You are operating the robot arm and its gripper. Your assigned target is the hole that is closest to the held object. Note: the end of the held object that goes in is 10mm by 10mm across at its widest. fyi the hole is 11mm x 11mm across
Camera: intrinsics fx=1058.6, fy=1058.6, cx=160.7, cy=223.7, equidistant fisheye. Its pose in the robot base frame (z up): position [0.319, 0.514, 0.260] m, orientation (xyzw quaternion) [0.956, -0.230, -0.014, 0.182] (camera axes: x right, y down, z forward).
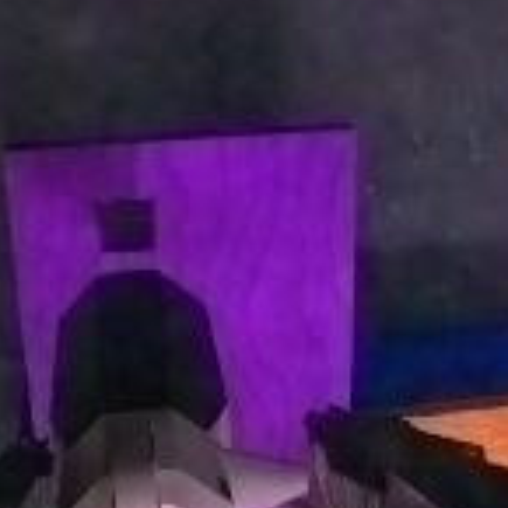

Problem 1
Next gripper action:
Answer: Twist the held object 2 degrees clockwise, as seen from its tail end. Shift the held object 6 mm toward the viewer. Then guide it straight in.
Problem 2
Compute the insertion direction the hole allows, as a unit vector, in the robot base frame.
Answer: [0.00, 0.00, -1.00]
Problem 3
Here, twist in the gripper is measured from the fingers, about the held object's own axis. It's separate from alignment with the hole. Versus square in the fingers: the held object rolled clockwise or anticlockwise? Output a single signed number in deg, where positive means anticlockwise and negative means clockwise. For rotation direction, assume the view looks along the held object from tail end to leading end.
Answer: 1
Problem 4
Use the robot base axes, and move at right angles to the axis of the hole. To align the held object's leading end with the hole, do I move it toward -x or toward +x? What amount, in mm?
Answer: +x, 3 mm
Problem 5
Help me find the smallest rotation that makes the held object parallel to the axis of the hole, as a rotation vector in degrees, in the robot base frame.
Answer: [1, 0, 0]
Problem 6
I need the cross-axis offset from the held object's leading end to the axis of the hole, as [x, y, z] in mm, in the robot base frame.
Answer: [2.7, 5.7, 0.0]
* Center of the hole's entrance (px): x=127, y=226
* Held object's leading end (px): x=131, y=286
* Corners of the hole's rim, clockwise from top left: x=97, y=201, x=154, y=198, x=157, y=250, x=101, y=254
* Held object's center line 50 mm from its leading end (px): x=140, y=414
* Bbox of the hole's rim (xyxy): [97, 198, 157, 254]
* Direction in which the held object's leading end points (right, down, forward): [-0.05, -0.34, 0.94]
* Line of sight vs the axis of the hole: 21 degrees
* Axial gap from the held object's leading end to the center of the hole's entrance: 17 mm
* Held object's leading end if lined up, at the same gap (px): x=130, y=256
